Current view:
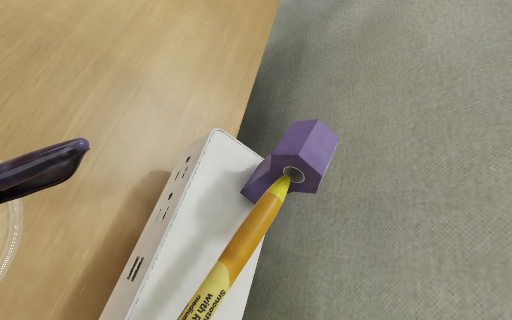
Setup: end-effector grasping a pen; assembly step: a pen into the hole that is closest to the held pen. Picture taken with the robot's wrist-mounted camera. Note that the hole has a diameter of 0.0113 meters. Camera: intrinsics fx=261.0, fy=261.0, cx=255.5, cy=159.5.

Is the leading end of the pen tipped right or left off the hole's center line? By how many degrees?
3 degrees right

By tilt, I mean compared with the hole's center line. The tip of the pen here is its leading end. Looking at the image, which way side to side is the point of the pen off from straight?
Right

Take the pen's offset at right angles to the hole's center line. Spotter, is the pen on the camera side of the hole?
No

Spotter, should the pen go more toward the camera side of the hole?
Yes

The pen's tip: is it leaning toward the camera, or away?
toward

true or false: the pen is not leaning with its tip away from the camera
true
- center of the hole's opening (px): (293, 174)
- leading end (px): (287, 177)
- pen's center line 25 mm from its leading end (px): (264, 212)
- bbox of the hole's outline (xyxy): [284, 167, 303, 182]
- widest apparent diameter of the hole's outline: 21 px
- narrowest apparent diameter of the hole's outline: 13 px
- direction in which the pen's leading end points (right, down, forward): [0.53, -0.68, 0.51]
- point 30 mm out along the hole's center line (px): (269, 219)
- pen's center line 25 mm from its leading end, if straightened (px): (267, 212)
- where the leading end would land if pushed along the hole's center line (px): (287, 176)
